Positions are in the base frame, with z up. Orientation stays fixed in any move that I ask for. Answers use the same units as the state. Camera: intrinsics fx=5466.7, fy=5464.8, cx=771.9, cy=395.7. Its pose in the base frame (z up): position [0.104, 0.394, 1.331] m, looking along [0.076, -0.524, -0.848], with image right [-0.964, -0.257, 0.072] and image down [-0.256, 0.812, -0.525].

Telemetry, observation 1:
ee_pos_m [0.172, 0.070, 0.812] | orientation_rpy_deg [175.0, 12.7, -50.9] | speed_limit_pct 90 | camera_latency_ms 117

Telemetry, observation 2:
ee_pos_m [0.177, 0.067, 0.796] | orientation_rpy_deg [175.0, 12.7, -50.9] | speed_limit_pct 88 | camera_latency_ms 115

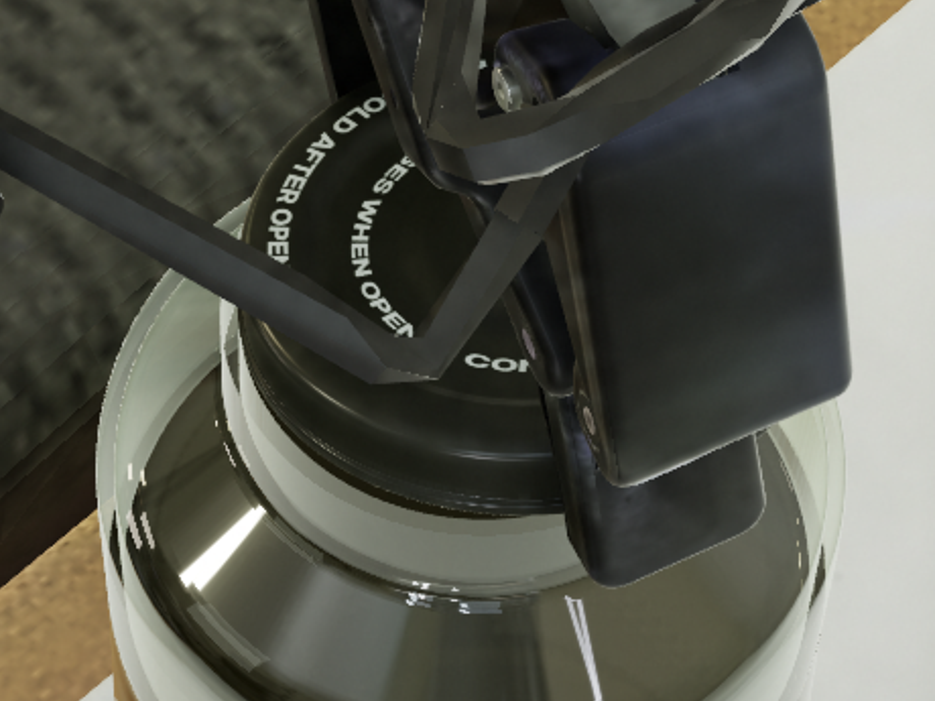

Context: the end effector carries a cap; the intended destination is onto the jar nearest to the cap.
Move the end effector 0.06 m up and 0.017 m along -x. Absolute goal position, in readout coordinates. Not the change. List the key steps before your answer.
Now at [0.177, 0.067, 0.796]
Move by [-0.017, 0.000, 0.060]
x: 0.177 - 0.017 = 0.160
y: 0.067 + 0.000 = 0.067
z: 0.796 + 0.060 = 0.856
Answer: [0.160, 0.067, 0.856]
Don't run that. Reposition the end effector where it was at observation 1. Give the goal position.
[0.172, 0.070, 0.812]
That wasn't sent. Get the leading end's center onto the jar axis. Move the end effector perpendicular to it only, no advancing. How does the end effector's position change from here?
[0.007, -0.004, 0.000]
